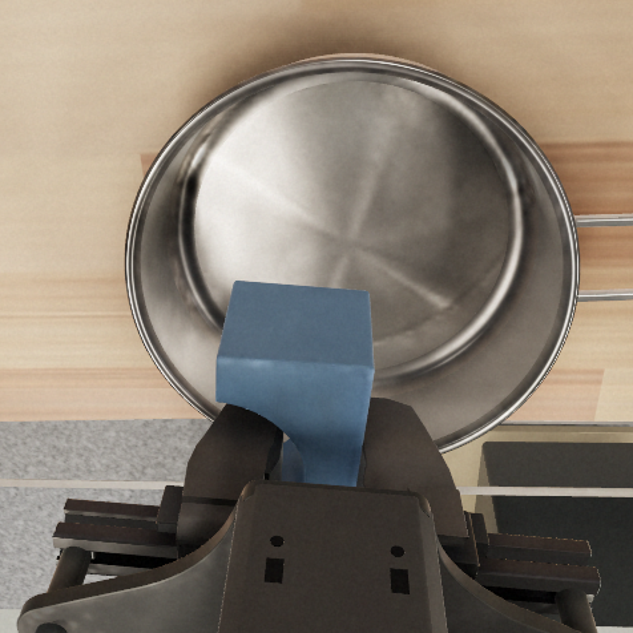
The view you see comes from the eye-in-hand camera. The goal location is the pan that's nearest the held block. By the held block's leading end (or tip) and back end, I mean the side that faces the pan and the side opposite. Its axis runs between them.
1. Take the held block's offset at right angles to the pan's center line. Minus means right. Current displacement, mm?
10.4 mm
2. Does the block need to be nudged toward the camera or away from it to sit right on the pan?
Toward it
